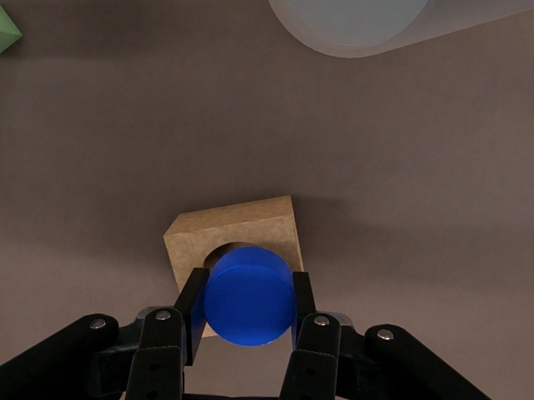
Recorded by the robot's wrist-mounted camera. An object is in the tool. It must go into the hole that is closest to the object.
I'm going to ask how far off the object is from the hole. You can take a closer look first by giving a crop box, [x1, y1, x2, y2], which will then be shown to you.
[180, 200, 350, 370]
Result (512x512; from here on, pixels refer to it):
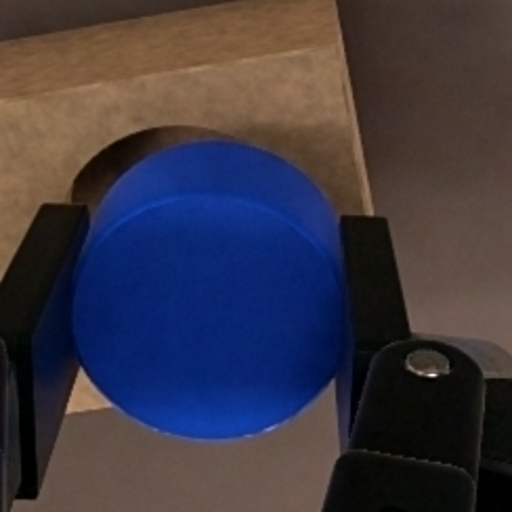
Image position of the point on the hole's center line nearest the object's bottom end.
(177, 269)
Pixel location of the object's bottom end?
(216, 260)
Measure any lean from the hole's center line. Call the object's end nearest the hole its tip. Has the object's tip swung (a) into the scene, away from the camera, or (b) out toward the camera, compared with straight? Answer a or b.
a
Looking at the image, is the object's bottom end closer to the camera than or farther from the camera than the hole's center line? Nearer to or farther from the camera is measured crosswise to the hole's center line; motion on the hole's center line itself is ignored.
closer
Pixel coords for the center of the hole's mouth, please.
(183, 240)
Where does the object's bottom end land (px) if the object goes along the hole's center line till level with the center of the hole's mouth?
(220, 231)
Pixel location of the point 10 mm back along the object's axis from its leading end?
(211, 295)
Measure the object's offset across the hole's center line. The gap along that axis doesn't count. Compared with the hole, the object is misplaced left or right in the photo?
Right
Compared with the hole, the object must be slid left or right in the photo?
Left
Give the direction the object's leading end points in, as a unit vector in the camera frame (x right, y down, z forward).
[0.03, -0.26, 0.97]
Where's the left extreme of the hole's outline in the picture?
(59, 220)
